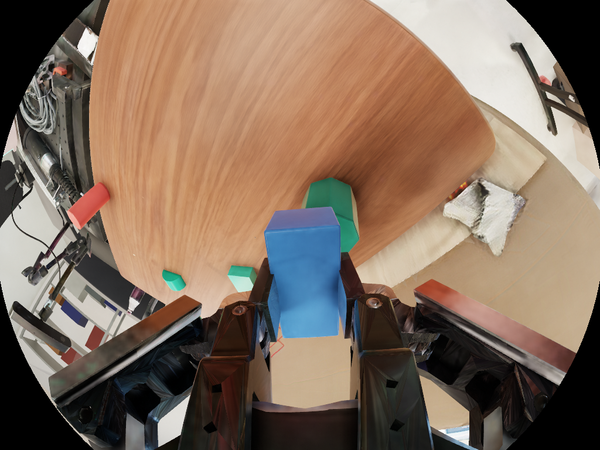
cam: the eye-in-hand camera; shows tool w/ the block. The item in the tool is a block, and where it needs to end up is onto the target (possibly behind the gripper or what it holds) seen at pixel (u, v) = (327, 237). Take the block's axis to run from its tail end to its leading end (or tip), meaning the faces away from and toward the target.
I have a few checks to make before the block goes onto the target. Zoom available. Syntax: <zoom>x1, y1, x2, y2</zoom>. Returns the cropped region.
<zoom>230, 190, 380, 340</zoom>
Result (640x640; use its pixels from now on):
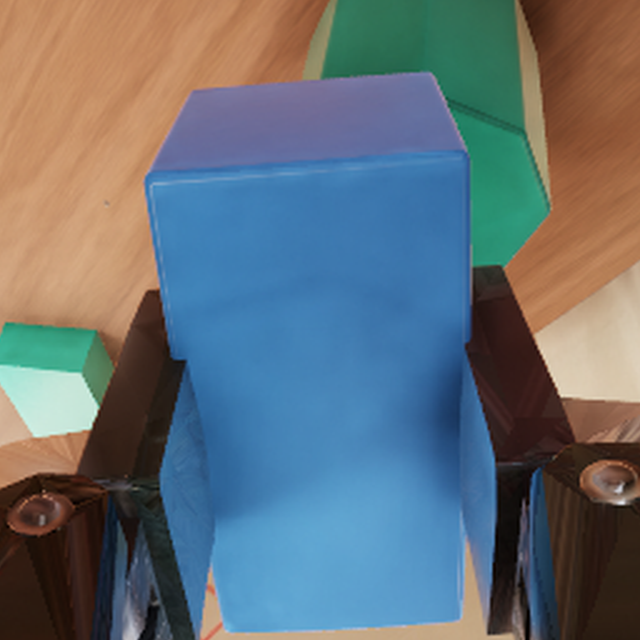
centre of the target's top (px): [413, 203]
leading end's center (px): [328, 303]
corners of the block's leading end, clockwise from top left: [188, 87], [434, 69], [441, 474], [242, 486]
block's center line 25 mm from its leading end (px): [329, 417]
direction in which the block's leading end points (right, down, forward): [0.03, -0.32, 0.95]
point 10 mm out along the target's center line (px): [409, 255]
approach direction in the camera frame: [0.15, -0.65, 0.74]
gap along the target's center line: 19 mm
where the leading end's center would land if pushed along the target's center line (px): [345, 199]
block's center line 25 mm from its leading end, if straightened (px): [299, 474]
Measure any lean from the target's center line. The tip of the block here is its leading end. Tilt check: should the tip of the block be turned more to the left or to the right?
right
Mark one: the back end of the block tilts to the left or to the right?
right
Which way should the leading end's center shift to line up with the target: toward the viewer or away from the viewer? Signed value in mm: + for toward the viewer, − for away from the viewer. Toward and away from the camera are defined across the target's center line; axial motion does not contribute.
1
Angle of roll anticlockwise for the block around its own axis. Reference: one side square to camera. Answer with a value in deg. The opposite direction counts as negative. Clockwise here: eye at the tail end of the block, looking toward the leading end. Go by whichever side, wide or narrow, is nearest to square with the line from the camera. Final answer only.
3.4
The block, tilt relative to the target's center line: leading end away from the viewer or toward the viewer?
away
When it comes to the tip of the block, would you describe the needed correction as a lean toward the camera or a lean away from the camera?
Toward
